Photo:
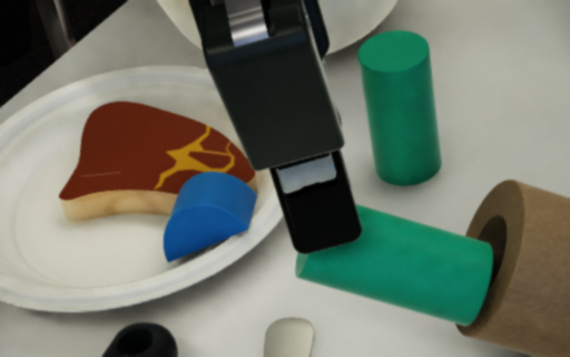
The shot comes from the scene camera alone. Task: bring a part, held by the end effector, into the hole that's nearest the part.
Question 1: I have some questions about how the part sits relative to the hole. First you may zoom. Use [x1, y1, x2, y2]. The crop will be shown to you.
[290, 117, 530, 357]
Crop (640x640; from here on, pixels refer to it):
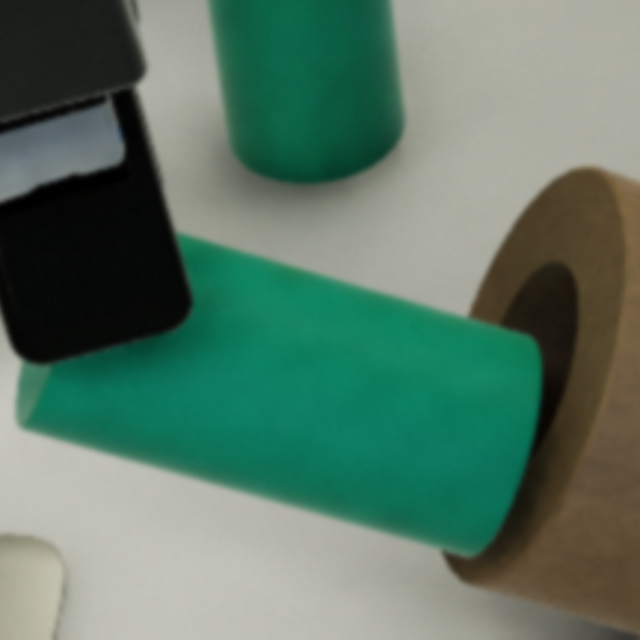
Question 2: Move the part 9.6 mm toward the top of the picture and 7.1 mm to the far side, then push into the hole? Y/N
No. Tilt the part's rear end 5 degrees to the near side, pivoting on its leading end. Then make that move, and guide it straight in.
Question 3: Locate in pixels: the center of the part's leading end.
[500, 447]
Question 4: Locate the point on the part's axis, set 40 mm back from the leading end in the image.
[193, 358]
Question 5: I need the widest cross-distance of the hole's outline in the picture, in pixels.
233 px
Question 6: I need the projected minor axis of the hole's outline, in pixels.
84 px
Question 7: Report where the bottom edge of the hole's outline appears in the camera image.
[491, 485]
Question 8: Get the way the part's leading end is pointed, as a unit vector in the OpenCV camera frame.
[0.95, 0.28, 0.12]
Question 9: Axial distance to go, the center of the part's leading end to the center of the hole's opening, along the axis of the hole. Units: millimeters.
3.0 mm
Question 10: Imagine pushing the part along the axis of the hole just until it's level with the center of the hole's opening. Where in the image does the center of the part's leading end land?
[522, 453]
